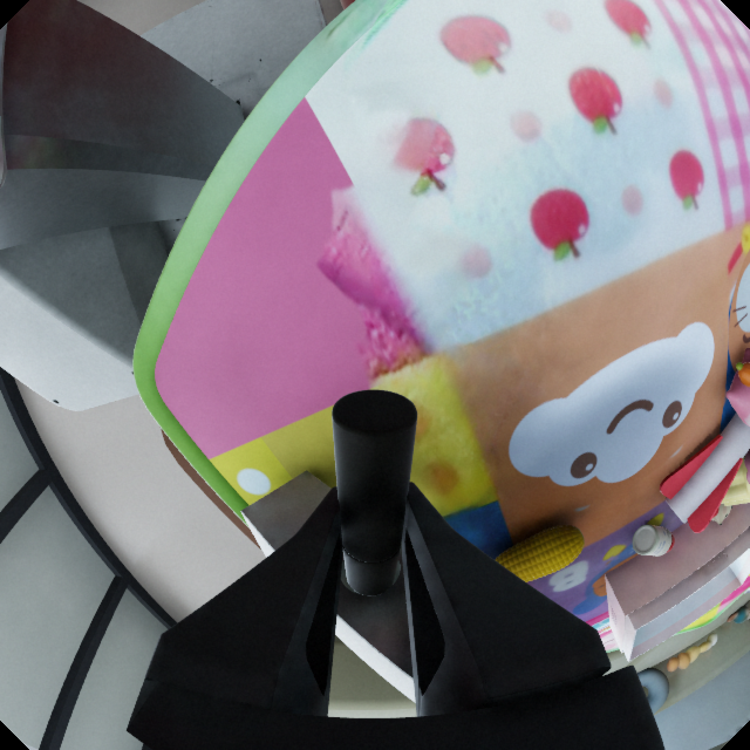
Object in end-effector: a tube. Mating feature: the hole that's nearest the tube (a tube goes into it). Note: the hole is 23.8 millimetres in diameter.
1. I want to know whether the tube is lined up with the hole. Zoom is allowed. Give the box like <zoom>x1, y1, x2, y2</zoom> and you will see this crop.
<zoom>220, 430, 440, 650</zoom>
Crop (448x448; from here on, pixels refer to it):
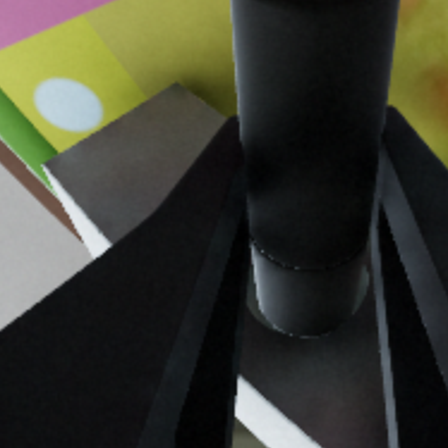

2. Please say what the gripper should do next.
Tilt the tube's tail end 9 degrees left and 2 degrees to the far side, pivoting on its leading end. Shift the tube 5 mm to the far side. Then guide it straight in.
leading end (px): (307, 298)
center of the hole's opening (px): (305, 282)
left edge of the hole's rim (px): (244, 297)
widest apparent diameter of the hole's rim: 125 px
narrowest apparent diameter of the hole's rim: 98 px
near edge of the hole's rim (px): (320, 332)
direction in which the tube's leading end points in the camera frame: [-0.02, 0.90, 0.43]
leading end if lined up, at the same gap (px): (303, 276)
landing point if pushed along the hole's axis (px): (309, 304)
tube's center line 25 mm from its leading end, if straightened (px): (284, 219)
